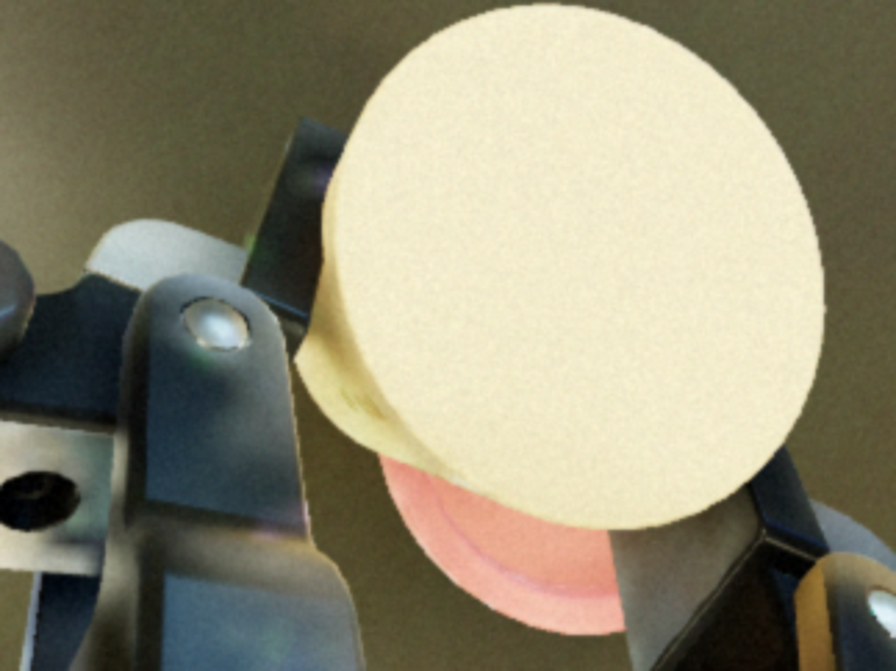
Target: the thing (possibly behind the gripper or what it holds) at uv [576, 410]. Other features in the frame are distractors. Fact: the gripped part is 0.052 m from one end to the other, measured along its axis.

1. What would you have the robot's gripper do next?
Swing the gripped part's rear end 2.5 degrees down in the image, pivoting on its leading end. Move the gripped part 14.4 mm down in the image and 21.2 mm away from the camera. Then push it straight in.
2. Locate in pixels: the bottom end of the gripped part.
[422, 312]
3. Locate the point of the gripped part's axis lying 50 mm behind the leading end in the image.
[578, 245]
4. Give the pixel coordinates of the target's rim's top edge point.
[550, 242]
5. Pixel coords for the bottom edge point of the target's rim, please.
[606, 598]
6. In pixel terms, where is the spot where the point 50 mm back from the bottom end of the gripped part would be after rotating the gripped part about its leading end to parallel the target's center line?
[564, 270]
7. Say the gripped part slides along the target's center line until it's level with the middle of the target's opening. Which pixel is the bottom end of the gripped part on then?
[416, 314]
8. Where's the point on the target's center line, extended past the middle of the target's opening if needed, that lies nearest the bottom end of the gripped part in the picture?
[585, 411]
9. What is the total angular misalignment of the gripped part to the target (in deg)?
3.2 degrees
